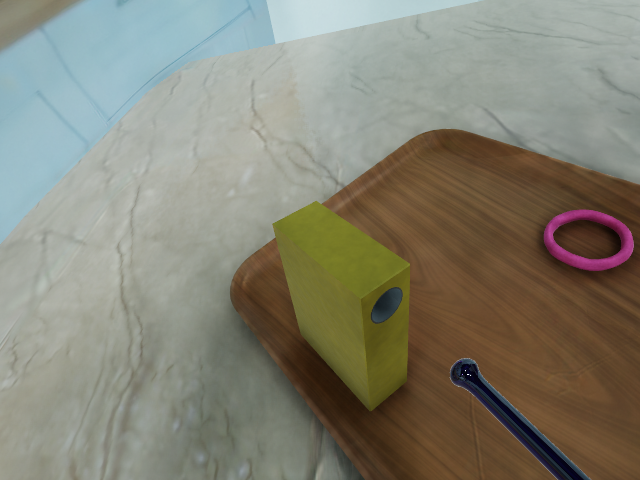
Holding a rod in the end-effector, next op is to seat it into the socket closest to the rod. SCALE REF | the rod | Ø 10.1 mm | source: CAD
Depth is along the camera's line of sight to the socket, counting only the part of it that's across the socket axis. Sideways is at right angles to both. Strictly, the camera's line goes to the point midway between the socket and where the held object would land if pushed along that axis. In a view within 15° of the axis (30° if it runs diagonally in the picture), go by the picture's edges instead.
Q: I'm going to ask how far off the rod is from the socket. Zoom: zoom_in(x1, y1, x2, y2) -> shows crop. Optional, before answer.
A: zoom_in(330, 240, 550, 460)
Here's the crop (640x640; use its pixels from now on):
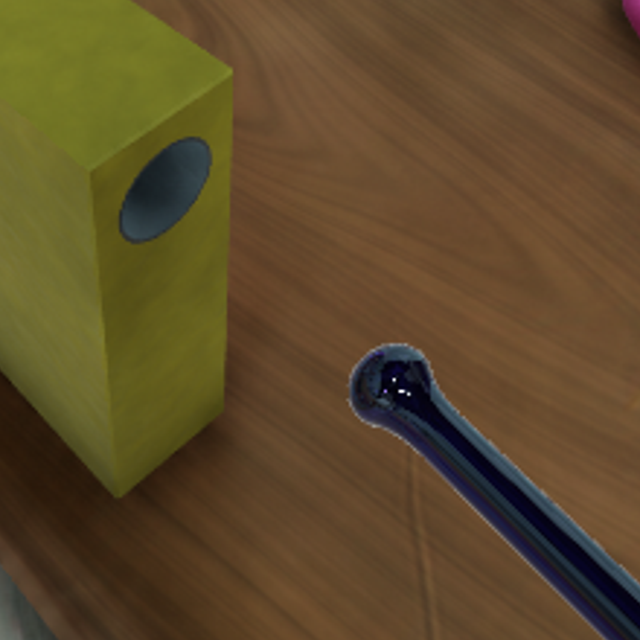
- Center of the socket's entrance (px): (166, 190)
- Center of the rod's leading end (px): (364, 360)
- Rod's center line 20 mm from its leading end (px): (511, 503)
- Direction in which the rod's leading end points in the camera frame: [-0.52, -0.52, 0.67]
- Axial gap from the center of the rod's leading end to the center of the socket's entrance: 28.3 mm
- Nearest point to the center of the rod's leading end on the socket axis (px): (349, 339)
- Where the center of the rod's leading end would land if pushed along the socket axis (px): (187, 215)
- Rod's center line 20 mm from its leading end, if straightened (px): (523, 490)

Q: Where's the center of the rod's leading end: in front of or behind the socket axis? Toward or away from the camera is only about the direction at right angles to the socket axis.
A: Behind

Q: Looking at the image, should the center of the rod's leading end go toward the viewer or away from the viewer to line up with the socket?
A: Toward
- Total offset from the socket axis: 8.5 mm
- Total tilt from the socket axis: 5 degrees
